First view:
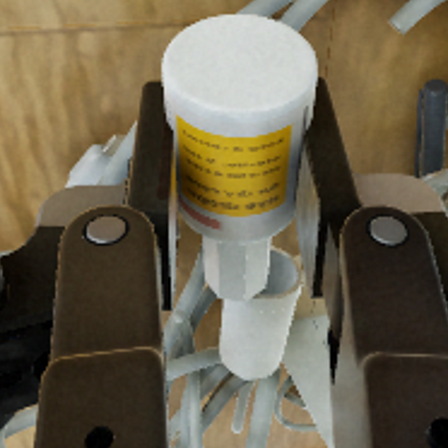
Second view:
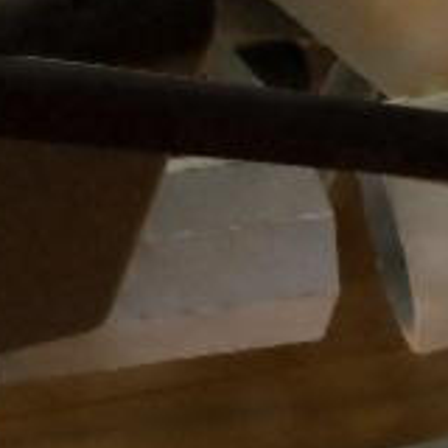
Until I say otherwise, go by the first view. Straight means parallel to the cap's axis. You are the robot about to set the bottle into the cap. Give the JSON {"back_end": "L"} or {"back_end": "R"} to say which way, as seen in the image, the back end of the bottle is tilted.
{"back_end": "L"}
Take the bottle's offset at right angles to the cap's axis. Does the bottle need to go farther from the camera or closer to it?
Farther from the camera, by 11 mm.
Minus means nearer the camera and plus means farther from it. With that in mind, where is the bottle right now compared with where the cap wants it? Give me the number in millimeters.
-11 mm
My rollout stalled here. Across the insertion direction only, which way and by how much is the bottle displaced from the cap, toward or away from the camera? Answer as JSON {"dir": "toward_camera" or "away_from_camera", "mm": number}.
{"dir": "toward_camera", "mm": 11}
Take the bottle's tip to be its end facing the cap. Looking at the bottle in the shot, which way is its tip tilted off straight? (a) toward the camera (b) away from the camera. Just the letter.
b
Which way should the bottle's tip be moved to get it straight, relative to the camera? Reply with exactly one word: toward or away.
toward
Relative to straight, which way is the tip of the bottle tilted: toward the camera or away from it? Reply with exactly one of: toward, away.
away
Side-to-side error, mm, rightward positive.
-6 mm
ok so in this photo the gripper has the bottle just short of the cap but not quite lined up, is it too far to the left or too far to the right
too far to the left
